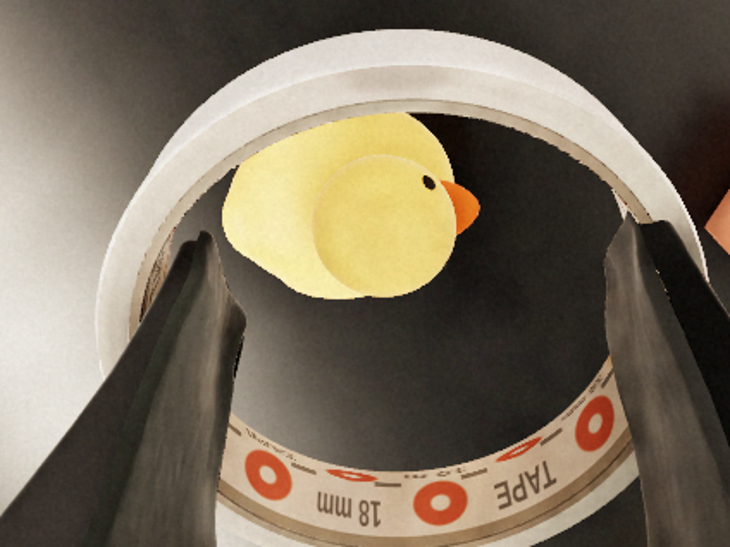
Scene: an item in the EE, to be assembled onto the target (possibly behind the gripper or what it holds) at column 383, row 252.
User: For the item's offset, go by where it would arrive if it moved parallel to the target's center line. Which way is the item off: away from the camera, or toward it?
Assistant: away
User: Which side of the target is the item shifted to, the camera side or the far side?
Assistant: The far side, 2.4 mm.
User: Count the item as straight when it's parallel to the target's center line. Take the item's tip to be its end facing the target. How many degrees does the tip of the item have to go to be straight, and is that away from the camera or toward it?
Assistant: 5.7°, away from the camera
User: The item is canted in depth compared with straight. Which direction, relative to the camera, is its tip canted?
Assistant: Toward the camera
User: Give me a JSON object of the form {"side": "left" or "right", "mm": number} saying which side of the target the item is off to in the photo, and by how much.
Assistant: {"side": "right", "mm": 3.6}
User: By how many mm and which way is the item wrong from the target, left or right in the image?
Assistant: 3.6 mm right
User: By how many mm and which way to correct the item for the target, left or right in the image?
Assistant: 3.6 mm left
